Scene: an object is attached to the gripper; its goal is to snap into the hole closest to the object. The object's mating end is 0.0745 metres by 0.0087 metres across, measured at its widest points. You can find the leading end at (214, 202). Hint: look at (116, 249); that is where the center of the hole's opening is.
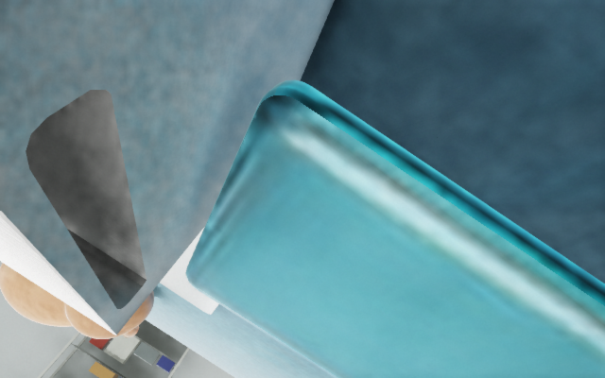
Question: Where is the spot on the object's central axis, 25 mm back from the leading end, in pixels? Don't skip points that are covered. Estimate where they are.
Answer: (303, 258)

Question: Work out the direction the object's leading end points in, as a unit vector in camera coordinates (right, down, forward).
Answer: [-0.84, -0.54, -0.02]

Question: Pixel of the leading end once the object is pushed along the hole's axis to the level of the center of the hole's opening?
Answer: (191, 187)

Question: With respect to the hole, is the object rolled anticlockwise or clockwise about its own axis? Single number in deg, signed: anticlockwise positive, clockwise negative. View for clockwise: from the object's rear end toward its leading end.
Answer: -13

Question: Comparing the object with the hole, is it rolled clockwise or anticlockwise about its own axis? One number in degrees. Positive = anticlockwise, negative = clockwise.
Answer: -13

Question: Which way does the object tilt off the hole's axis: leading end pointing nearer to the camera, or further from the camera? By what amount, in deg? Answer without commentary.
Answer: 0 degrees

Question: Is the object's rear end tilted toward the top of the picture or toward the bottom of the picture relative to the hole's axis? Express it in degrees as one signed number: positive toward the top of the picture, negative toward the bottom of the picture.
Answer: 1

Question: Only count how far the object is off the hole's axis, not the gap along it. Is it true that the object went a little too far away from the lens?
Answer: Yes

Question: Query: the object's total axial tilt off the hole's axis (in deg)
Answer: 1 degree
